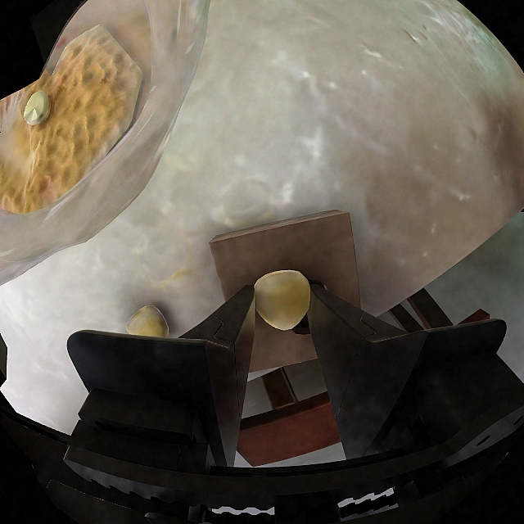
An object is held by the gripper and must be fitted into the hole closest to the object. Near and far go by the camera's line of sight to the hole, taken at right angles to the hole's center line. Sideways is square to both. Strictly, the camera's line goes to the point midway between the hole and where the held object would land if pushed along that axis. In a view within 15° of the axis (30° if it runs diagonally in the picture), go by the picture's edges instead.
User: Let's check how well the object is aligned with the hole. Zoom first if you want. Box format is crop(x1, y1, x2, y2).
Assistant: crop(220, 210, 390, 380)
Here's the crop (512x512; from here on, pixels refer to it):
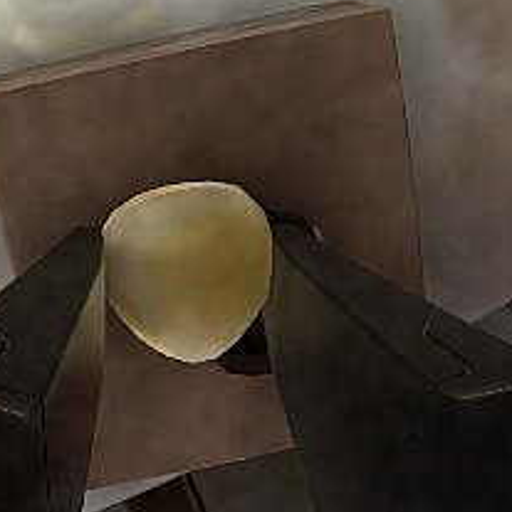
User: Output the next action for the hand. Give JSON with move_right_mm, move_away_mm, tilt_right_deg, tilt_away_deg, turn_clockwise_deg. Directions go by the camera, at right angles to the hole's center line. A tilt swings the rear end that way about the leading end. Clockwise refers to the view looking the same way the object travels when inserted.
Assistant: {"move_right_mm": 7.3, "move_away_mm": 14.2, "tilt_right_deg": 4, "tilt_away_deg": -11, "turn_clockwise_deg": 0}
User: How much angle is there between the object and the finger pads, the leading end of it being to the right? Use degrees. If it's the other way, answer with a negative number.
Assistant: 0
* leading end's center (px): (188, 253)
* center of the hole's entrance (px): (255, 297)
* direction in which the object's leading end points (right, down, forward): [-0.03, -0.44, 0.90]
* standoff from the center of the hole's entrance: 7 mm
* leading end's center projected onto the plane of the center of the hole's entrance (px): (184, 237)
